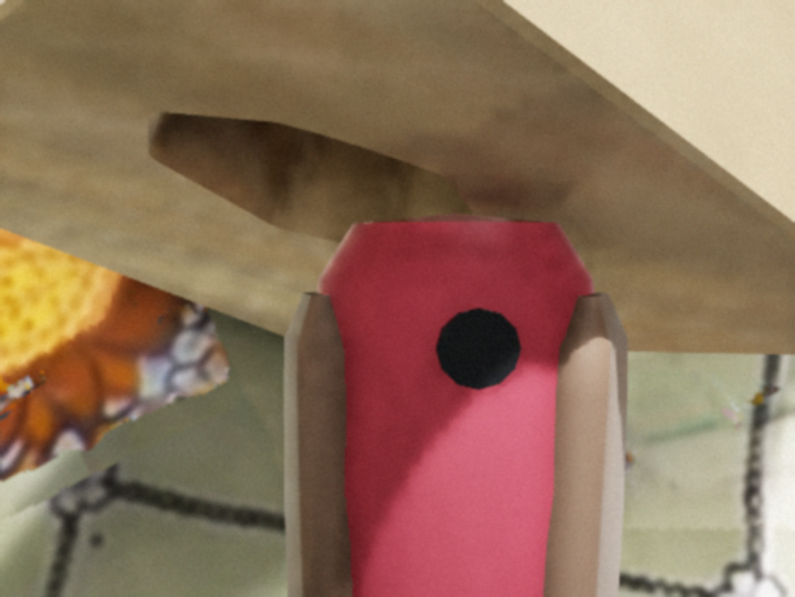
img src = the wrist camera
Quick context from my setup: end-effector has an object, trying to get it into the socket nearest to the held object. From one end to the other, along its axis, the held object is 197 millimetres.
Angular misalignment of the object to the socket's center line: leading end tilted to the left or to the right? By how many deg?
left, 14.7 deg
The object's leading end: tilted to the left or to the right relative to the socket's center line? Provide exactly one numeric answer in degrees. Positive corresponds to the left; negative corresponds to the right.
14.7
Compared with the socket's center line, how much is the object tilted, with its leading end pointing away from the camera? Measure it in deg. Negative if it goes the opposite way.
-15.4
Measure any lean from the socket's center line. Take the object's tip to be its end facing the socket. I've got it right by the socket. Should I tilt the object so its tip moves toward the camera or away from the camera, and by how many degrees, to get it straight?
Tip away from the camera, 15.4°
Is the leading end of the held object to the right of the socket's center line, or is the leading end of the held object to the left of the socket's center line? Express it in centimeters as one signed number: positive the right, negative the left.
1.37
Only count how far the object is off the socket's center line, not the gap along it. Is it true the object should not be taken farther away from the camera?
No
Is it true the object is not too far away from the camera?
Yes
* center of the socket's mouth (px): (312, 189)
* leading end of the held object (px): (455, 213)
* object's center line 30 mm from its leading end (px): (451, 552)
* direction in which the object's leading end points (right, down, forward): [0.01, -1.00, -0.05]
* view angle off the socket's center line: 71.9 deg
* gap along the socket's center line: 0.38 cm
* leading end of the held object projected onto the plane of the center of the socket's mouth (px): (465, 173)
